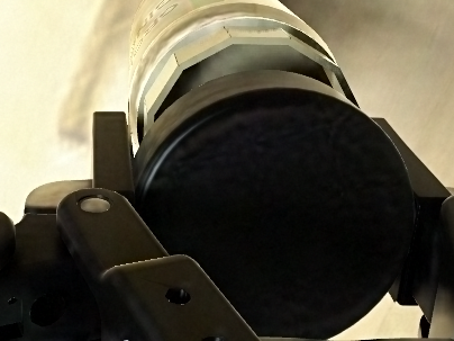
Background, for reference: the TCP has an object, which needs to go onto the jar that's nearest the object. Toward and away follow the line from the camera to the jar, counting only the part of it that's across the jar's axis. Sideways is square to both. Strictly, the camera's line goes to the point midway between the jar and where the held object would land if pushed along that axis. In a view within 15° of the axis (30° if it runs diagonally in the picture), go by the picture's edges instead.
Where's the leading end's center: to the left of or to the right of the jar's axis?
left

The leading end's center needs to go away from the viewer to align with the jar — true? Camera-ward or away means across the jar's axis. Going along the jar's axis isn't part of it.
no

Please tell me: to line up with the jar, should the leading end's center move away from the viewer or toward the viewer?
toward

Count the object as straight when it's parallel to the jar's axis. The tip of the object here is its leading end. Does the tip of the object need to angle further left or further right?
Further right

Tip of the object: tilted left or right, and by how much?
Left by 2°

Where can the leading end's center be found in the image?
(256, 195)

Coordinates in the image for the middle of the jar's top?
(253, 143)

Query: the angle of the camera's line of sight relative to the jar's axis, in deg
22

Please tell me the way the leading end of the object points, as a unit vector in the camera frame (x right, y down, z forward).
[-0.03, -0.22, 0.97]

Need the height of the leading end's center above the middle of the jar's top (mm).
7.1

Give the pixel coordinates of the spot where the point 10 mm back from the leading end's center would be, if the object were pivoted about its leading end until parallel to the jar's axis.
(266, 217)

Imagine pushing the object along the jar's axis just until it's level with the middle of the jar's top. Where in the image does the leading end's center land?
(249, 180)
